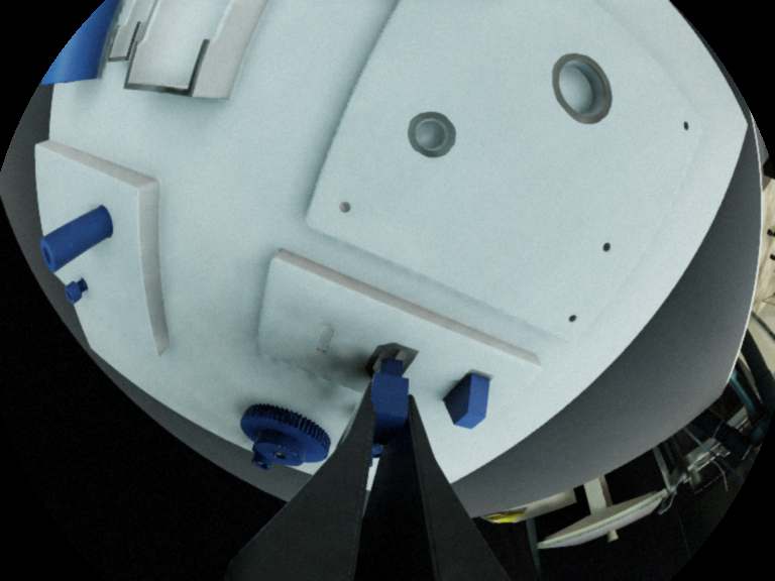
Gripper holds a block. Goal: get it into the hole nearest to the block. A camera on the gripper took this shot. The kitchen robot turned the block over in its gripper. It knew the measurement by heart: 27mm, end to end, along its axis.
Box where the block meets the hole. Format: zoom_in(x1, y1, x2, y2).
zoom_in(320, 320, 450, 450)
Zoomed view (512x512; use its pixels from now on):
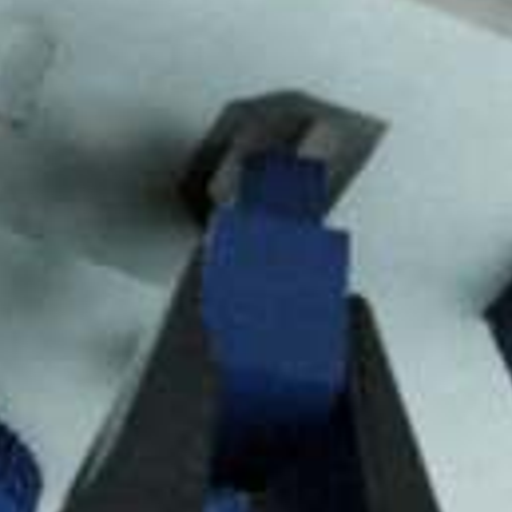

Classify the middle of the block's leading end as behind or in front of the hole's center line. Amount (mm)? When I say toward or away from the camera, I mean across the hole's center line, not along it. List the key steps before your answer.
Leading end at (269, 208), hole at (270, 174)
Gap along the axis ≈ 2.9 mm
Pushed straight in, it lands at (271, 187)
Its miss has a component of 12.9 px away from the viewer
Scale that way ≈ 6.67 px/mm
Offset = 12.9 / 6.67 = 1.9 mm
So: Behind, 1.9 mm
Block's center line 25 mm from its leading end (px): (244, 418)
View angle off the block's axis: 48°
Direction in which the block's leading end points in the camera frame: [0.09, -0.50, 0.86]
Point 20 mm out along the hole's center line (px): (250, 334)
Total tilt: 1°
